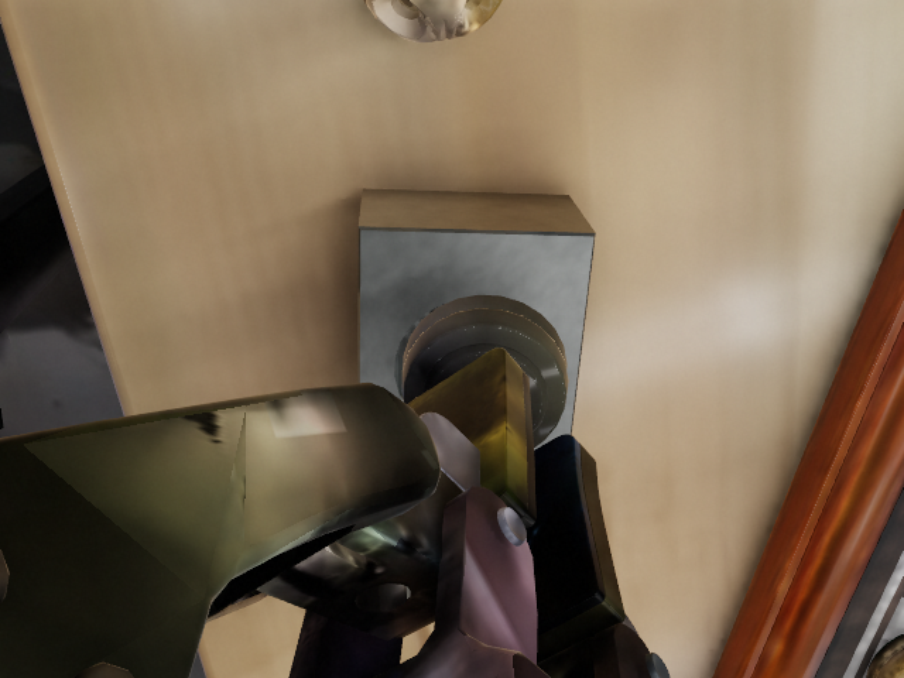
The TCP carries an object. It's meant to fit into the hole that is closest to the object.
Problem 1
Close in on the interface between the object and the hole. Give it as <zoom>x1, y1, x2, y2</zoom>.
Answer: <zoom>210, 120, 630, 540</zoom>
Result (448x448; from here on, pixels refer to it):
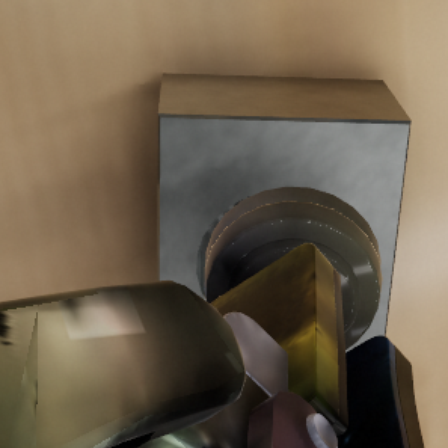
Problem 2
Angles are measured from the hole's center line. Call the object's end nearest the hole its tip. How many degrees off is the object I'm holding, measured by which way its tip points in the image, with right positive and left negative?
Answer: 6°
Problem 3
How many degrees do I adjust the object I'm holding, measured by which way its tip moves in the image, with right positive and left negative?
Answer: -6°
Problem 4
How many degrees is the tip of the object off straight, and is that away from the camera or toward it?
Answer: 2°, toward the camera
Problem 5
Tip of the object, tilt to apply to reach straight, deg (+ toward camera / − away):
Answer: -2°
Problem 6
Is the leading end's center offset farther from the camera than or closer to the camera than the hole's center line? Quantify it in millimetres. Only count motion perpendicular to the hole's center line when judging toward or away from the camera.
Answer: closer, 10.9 mm
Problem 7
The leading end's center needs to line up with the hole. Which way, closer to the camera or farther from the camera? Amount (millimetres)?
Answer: farther, 10.9 mm
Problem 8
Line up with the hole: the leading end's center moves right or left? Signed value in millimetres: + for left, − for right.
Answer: +3.1
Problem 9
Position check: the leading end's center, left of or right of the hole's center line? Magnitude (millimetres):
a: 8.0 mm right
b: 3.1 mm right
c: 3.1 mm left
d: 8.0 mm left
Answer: b
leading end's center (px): [292, 265]
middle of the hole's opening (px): [276, 265]
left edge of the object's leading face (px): [207, 278]
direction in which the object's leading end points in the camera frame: [0.03, -0.47, 0.88]
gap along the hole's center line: 23.0 mm
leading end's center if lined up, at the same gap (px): [286, 321]
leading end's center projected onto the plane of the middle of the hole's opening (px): [281, 214]
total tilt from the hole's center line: 7 deg
